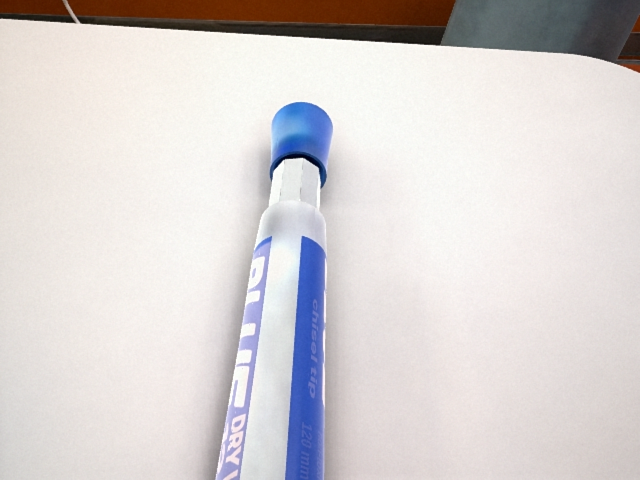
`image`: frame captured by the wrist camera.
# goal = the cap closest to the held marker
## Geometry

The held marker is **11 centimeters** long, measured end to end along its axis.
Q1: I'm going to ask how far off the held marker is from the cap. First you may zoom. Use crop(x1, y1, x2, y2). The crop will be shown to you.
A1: crop(210, 80, 410, 280)
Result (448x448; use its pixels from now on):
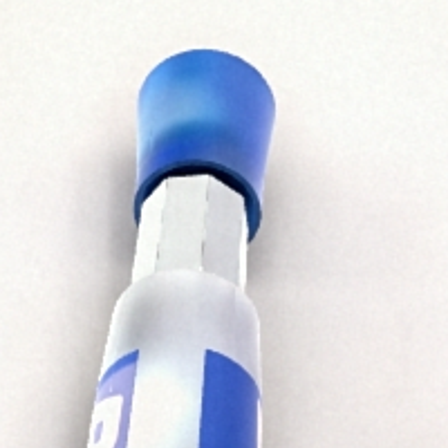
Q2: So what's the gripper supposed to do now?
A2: Shift the held marker 2 mm to the far side. Then guide it straight in.
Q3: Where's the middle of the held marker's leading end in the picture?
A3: [195, 217]
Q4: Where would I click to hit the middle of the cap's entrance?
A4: [197, 213]
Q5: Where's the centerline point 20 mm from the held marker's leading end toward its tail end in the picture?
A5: [185, 331]
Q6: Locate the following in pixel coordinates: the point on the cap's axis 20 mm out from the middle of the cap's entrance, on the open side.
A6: [187, 322]
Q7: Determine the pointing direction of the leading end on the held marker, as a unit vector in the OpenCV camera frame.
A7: [0.03, -0.70, 0.71]
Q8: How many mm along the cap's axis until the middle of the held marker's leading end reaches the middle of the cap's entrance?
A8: 3 mm
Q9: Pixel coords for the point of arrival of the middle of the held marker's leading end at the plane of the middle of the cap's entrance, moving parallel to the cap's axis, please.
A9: [196, 203]
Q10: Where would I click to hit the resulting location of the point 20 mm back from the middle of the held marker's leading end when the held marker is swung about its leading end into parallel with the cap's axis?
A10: [185, 329]
